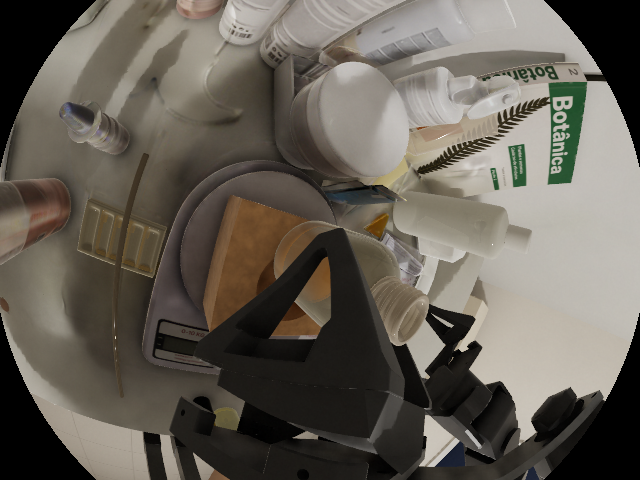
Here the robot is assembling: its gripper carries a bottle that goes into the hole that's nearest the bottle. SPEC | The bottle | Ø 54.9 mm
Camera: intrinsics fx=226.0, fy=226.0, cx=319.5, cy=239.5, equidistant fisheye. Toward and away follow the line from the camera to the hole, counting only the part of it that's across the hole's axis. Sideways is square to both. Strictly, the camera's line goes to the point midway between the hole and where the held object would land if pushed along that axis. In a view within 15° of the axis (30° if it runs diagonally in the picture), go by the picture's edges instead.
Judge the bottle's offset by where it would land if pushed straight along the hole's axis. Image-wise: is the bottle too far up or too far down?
Too far up
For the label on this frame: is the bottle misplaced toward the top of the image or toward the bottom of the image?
Top
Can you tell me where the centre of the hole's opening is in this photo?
[294, 287]
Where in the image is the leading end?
[308, 259]
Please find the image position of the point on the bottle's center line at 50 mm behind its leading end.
[357, 288]
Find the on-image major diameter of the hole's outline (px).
78 px
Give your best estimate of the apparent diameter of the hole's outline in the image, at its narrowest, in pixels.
63 px
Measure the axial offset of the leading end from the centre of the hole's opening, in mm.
3 mm
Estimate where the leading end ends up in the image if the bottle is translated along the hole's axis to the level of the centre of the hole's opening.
[307, 257]
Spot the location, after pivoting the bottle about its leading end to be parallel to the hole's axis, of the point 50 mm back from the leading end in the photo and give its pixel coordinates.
[357, 288]
